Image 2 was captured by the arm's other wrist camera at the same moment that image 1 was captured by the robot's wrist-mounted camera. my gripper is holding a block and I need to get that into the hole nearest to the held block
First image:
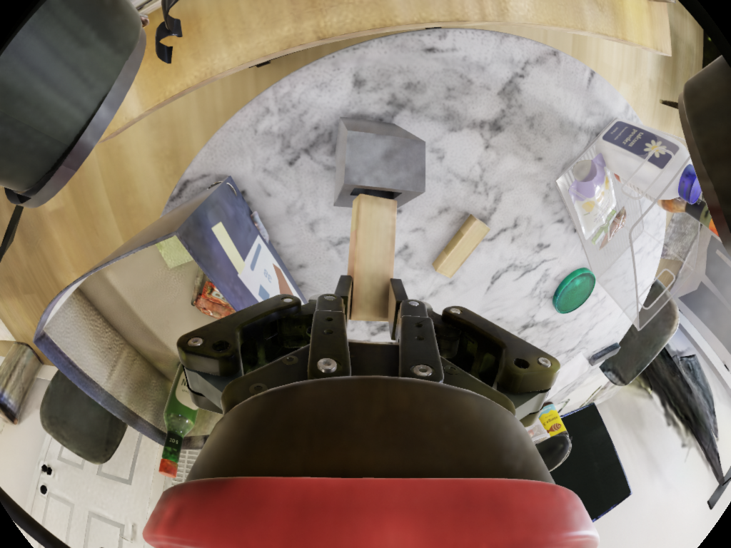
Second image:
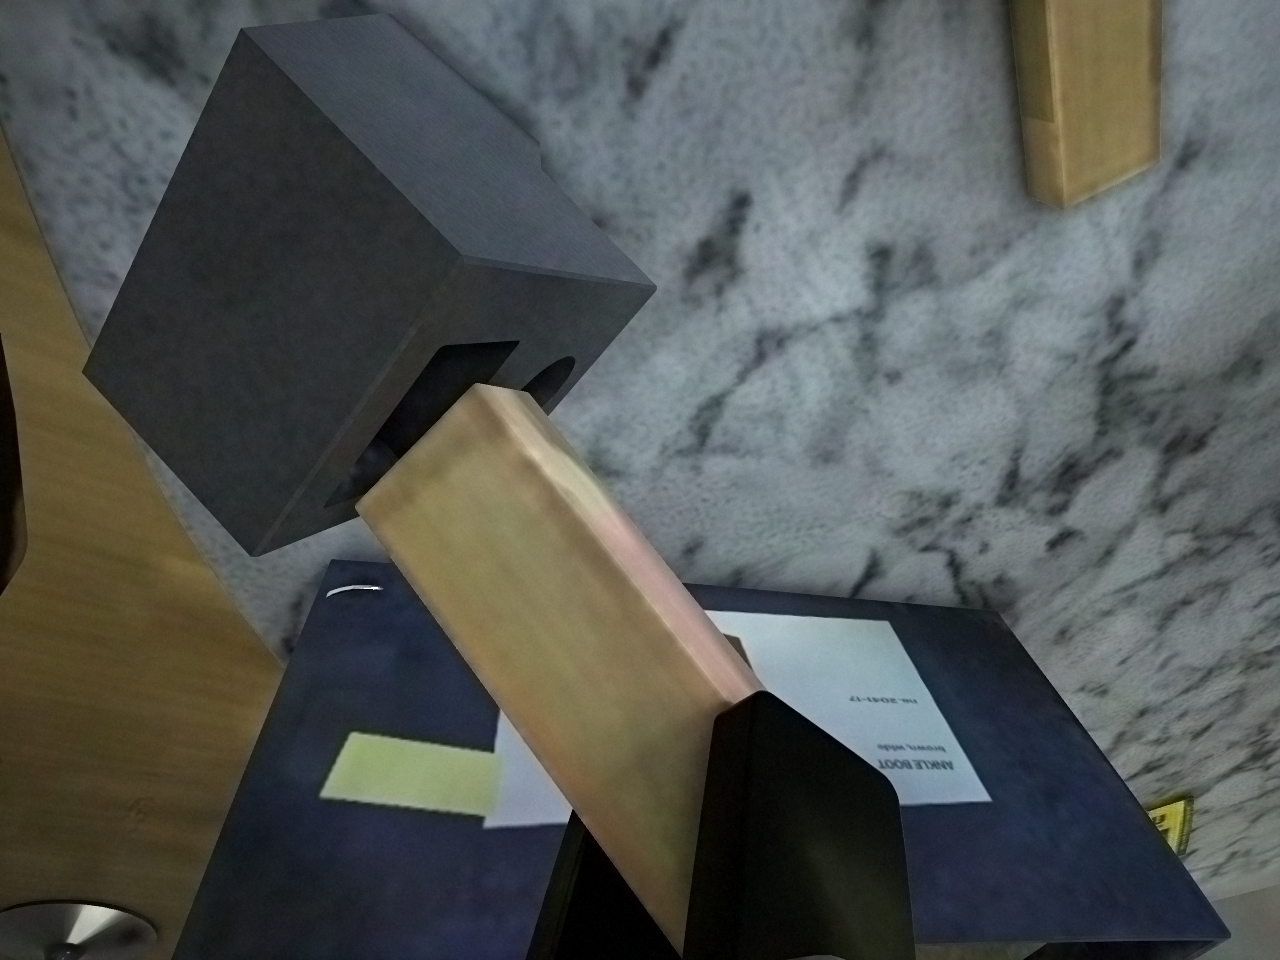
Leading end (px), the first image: (374, 200)
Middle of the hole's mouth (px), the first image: (375, 193)
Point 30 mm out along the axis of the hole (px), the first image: (373, 240)
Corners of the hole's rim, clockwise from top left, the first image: (354, 187), (402, 192), (393, 199), (349, 195)
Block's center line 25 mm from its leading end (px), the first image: (372, 238)
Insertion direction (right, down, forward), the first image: [0.05, -1.00, -0.03]
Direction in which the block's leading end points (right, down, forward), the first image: [0.07, -0.99, 0.10]
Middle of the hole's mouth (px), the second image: (425, 421)
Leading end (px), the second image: (443, 445)
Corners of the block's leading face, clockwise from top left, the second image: (474, 380), (528, 390), (418, 498), (350, 506)
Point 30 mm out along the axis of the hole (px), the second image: (574, 578)
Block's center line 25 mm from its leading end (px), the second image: (553, 589)
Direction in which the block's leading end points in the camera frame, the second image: [-0.62, -0.77, 0.15]
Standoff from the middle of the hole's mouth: 4.4 mm
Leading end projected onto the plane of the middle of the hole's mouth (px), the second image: (422, 423)
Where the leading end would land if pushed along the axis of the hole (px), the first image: (375, 193)
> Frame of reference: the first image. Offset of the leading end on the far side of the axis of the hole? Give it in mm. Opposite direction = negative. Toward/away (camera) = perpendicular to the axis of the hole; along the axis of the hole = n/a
-0.6
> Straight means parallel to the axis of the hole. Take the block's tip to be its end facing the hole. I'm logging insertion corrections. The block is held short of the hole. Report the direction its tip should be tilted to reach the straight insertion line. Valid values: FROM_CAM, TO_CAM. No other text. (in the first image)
TO_CAM
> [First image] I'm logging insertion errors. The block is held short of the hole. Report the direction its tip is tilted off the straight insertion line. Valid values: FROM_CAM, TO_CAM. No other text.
FROM_CAM
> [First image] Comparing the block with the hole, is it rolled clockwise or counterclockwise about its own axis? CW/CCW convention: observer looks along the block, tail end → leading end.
Clockwise
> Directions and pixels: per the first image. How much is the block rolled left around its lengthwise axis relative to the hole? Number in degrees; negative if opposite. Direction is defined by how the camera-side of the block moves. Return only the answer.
-8
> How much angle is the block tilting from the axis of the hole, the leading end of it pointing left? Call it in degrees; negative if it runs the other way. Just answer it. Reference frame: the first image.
-1
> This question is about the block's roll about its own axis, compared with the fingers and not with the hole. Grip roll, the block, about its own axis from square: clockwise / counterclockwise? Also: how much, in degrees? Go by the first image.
18 deg clockwise
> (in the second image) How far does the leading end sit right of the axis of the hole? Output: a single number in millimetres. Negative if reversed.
-0.5
